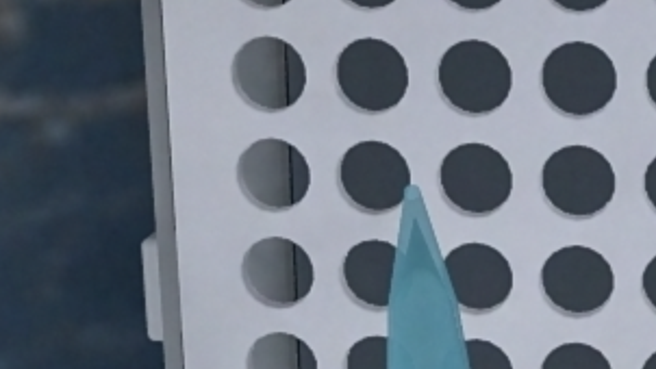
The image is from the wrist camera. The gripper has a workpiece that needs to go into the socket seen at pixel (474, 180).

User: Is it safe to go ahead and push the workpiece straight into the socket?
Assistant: Not yet. Tilt the workpiece's back end 12° left and 6° up in the image, pivoting on its leading end. Move the workpiece 5.8 mm right. Then guide it straight in.
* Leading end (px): [412, 191]
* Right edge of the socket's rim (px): [512, 181]
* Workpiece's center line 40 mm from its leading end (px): [427, 351]
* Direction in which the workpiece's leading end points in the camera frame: [-0.08, -0.42, 0.90]
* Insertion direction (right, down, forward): [0.12, -0.32, 0.94]
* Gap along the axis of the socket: 3.8 mm
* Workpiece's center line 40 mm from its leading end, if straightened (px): [326, 303]
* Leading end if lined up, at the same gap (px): [469, 189]
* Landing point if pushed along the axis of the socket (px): [418, 183]
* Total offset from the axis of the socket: 5.8 mm
